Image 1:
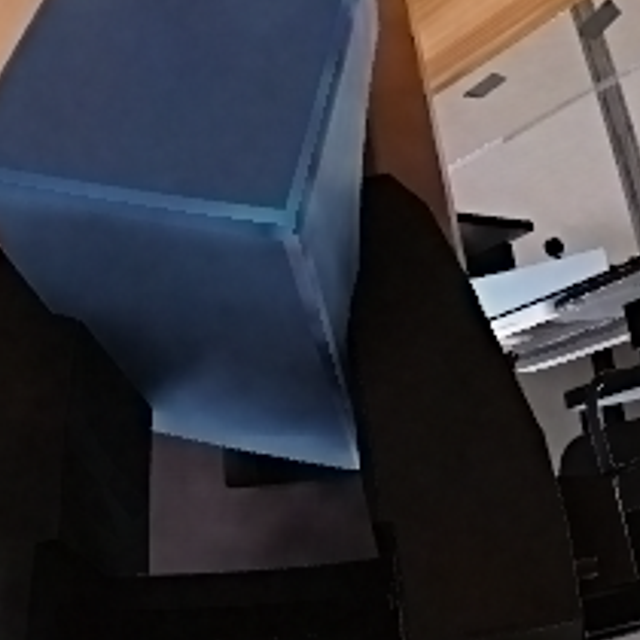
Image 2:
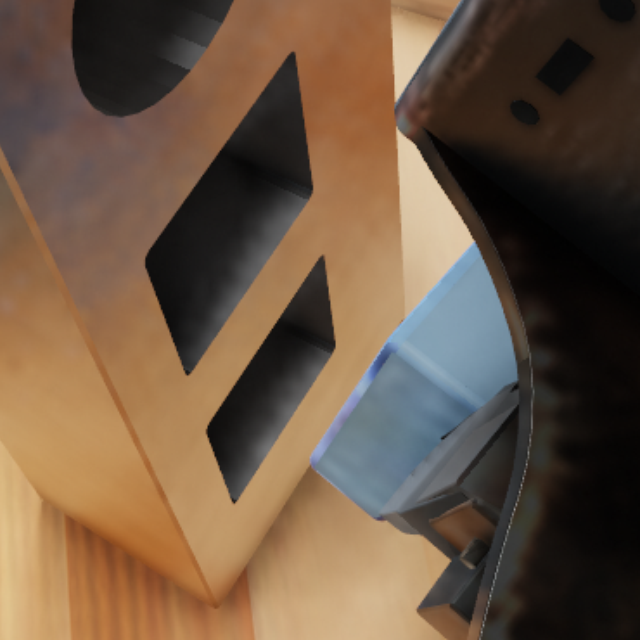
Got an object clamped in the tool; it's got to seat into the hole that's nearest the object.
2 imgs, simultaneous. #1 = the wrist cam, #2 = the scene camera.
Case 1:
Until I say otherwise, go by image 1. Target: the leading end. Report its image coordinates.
[281, 353]

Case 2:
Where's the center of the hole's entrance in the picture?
[310, 383]

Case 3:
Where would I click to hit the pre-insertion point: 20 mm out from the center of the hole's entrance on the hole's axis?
[276, 367]

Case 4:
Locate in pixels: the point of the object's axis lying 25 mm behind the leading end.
[245, 269]

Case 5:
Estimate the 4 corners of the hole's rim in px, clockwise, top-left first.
[210, 303], [393, 272], [421, 465], [225, 489]

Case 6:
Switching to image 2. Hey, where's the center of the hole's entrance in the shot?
[237, 221]

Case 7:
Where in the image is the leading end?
[412, 326]

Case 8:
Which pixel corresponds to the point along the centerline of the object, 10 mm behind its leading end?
[486, 382]

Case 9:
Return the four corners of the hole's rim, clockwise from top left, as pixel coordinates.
[294, 47], [314, 191], [186, 379], [142, 259]

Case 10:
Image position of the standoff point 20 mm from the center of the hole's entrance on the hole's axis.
[387, 293]

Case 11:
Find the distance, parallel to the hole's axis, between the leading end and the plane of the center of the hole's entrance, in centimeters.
2.4 cm

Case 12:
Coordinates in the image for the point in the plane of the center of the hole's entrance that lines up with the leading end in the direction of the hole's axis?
[230, 237]

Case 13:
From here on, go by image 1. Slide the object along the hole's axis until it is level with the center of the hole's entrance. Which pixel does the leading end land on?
[320, 374]

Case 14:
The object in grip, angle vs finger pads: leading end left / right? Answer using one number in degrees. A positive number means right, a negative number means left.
0

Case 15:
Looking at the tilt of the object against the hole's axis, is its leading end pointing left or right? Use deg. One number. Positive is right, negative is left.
-6

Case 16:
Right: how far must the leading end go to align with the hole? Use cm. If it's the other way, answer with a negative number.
-0.2

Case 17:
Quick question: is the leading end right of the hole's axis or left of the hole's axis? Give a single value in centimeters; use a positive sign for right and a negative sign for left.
0.2

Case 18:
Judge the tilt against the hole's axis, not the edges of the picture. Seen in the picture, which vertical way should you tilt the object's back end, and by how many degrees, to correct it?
Down, 14°

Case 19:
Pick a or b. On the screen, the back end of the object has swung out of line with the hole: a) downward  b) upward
b

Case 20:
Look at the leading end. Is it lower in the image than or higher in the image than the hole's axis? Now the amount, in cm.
0.1 cm higher

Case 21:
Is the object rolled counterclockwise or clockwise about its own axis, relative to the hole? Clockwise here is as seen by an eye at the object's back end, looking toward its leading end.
clockwise

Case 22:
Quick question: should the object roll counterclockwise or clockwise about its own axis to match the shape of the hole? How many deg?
17° counterclockwise
